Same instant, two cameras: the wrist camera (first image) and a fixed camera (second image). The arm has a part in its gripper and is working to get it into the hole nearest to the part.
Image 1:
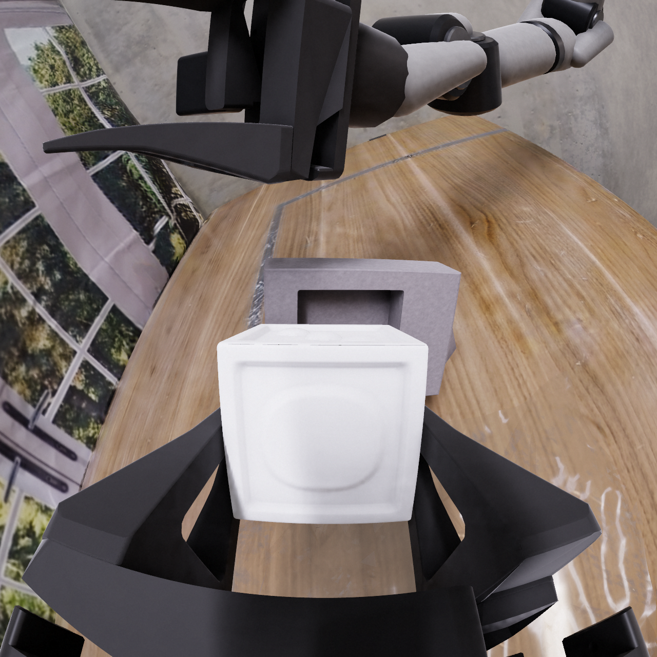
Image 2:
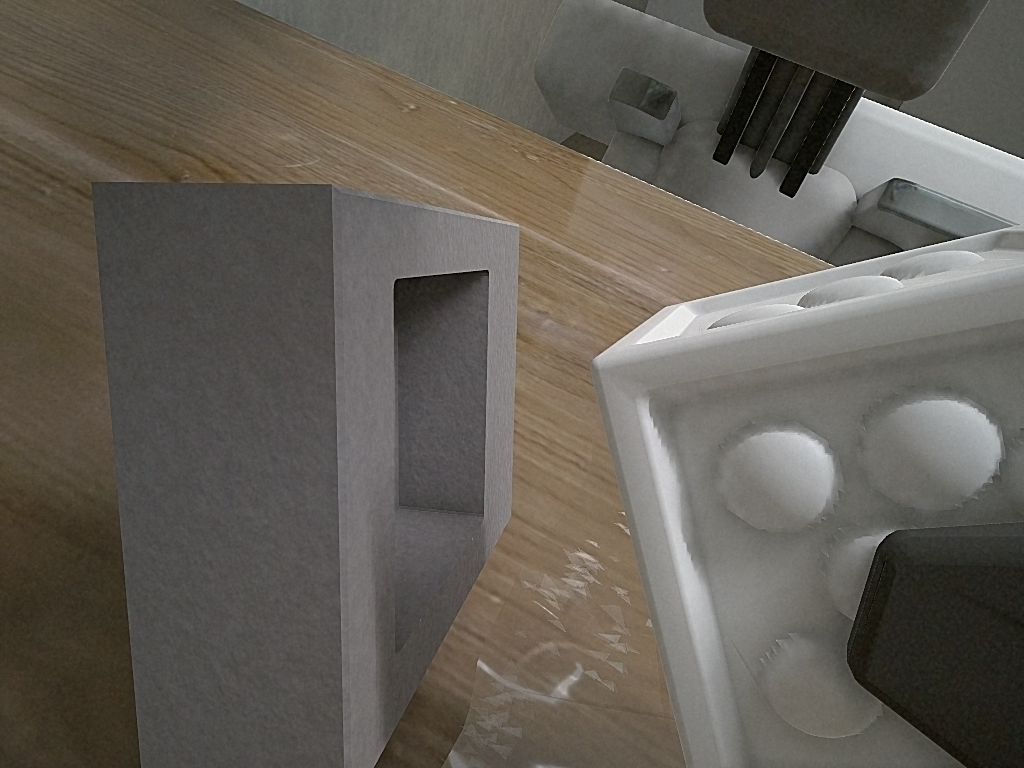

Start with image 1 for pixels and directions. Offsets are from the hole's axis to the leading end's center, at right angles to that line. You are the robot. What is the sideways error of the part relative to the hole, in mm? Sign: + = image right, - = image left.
-18.5 mm

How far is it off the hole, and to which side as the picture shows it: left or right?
18.5 mm to the left

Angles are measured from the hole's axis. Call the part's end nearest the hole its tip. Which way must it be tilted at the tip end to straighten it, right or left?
left

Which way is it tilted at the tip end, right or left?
right

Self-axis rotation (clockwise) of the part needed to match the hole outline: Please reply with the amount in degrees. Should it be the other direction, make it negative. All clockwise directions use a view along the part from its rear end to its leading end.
+1

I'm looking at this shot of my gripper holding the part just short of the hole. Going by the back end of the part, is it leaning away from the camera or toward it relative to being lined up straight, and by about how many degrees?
Toward the camera, 18°
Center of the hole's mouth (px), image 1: (349, 340)
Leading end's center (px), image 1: (324, 389)
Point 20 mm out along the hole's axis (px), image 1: (358, 358)
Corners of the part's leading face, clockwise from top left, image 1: (258, 323), (390, 324), (384, 446), (263, 445)
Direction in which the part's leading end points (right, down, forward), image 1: [0.00, -0.10, 0.99]
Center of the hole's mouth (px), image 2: (450, 430)
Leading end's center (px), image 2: (675, 513)
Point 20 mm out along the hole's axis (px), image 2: (564, 439)
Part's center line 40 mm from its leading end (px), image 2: (1013, 473)
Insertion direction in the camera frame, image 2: [-0.98, -0.06, 0.19]
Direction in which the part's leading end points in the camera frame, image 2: [-0.91, 0.19, 0.38]
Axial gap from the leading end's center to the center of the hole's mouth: 38.0 mm
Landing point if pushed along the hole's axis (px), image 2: (415, 487)
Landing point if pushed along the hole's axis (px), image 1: (314, 348)

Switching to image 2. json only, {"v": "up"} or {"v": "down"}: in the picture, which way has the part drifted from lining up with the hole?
{"v": "down"}
